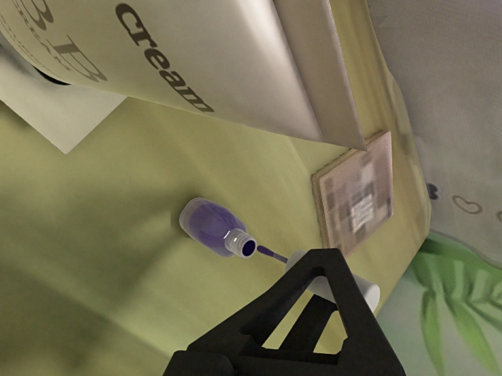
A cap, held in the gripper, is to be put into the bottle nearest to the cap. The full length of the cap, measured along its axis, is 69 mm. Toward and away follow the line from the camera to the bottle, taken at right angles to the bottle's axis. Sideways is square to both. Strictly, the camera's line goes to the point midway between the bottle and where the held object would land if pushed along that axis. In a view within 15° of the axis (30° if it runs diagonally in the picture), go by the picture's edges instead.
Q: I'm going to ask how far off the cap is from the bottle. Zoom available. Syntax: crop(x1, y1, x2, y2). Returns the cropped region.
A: crop(210, 200, 310, 300)
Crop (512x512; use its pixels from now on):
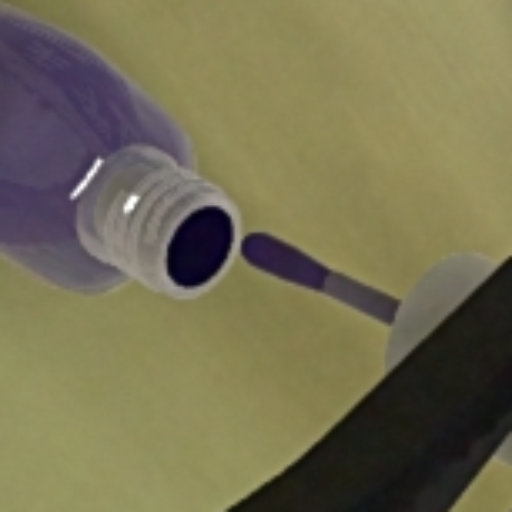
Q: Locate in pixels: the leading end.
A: (249, 245)
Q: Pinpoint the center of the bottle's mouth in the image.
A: (200, 247)
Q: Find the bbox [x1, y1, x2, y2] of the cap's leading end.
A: [236, 227, 263, 263]
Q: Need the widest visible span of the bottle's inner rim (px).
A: 87 px
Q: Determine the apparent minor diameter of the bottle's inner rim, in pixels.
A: 58 px
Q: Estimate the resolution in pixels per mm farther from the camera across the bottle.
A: 6.5
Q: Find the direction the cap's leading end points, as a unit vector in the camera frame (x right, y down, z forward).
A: [-0.66, -0.20, 0.72]
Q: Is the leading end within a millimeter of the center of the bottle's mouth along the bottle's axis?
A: Yes
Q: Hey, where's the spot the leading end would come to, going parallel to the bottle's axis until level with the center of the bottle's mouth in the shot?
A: (247, 244)
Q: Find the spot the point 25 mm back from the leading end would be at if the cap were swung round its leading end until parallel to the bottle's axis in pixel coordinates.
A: (416, 342)
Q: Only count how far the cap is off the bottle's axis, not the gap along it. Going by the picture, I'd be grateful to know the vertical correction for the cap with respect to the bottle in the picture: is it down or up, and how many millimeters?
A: Down, 2.8 mm
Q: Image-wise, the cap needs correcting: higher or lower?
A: Lower
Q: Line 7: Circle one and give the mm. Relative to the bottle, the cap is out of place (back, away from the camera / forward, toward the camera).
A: Back, away from the camera, 6.1 mm
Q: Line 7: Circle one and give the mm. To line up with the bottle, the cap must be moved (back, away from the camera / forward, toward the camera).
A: Forward, toward the camera, 6.1 mm
